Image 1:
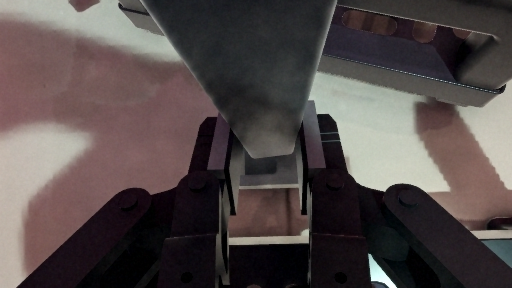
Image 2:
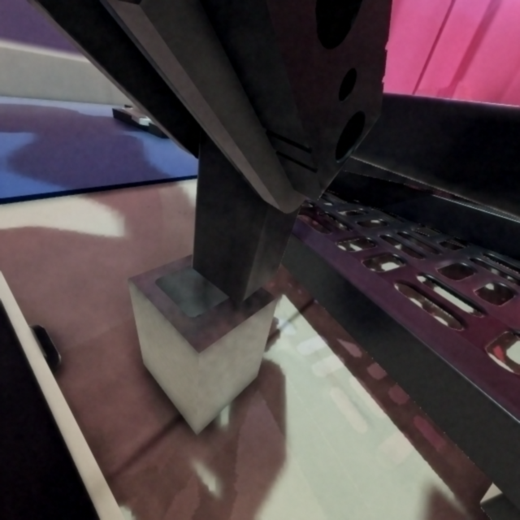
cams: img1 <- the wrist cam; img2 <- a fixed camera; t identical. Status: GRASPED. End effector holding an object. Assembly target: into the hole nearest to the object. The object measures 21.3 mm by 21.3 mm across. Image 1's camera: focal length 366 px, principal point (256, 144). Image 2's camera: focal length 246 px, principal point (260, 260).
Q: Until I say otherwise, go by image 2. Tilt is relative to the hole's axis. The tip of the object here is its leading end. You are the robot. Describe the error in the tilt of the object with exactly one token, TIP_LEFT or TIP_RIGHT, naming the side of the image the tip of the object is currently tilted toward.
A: TIP_LEFT
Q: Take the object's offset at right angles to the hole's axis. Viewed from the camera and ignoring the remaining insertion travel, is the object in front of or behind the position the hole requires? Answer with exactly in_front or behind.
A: in_front
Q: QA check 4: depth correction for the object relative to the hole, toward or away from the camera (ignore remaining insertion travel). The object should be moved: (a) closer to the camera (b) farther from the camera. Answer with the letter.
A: b
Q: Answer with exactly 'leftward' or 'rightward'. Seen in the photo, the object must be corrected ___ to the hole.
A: leftward
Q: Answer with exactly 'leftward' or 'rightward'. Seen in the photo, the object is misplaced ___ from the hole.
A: rightward
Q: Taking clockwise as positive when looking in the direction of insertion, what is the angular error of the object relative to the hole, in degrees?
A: -5°
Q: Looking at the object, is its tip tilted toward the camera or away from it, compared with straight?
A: away
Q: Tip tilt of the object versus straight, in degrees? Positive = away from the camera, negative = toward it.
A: +4°
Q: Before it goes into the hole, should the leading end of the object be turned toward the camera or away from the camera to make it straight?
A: toward
